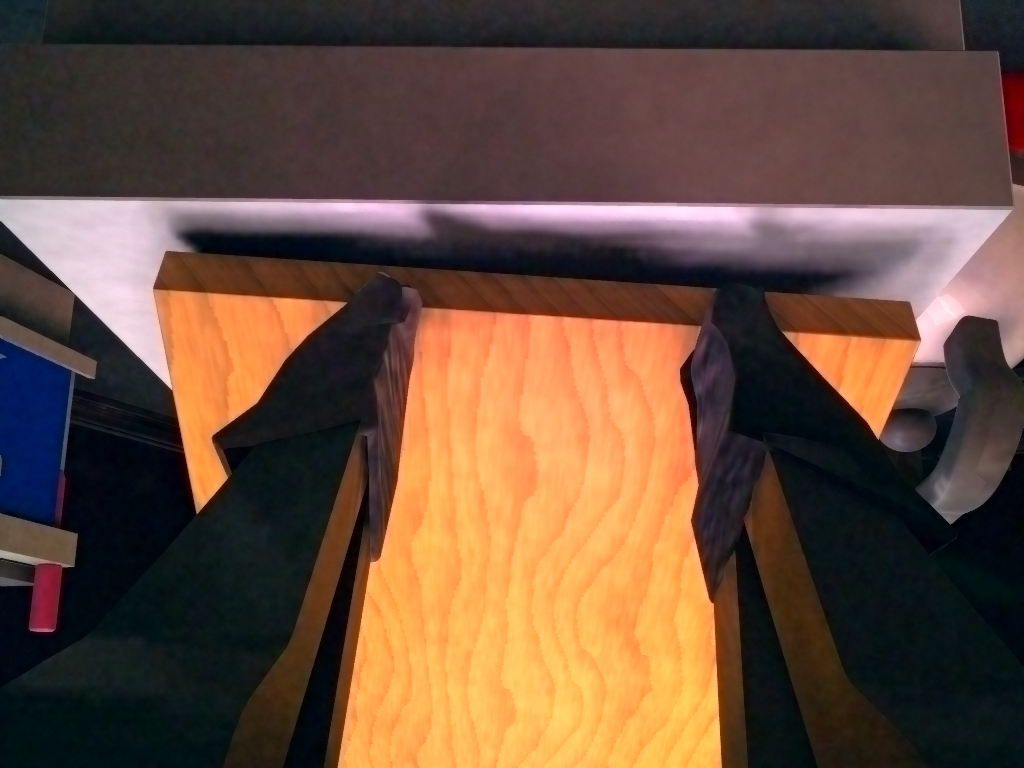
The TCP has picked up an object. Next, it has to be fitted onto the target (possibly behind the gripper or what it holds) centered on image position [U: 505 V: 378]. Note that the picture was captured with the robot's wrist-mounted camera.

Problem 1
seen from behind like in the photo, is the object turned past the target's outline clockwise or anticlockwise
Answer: clockwise

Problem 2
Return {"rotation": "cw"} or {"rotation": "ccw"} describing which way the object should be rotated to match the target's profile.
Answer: {"rotation": "ccw"}

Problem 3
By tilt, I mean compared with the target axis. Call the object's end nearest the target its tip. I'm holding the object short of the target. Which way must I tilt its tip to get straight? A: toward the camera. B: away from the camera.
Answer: A

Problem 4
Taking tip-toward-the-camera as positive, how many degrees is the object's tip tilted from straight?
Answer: -26.9 degrees

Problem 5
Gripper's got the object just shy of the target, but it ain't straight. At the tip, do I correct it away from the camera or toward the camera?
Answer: Toward

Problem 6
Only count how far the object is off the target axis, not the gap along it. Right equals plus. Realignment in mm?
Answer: -1 mm

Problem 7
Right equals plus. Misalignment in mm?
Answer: 1 mm
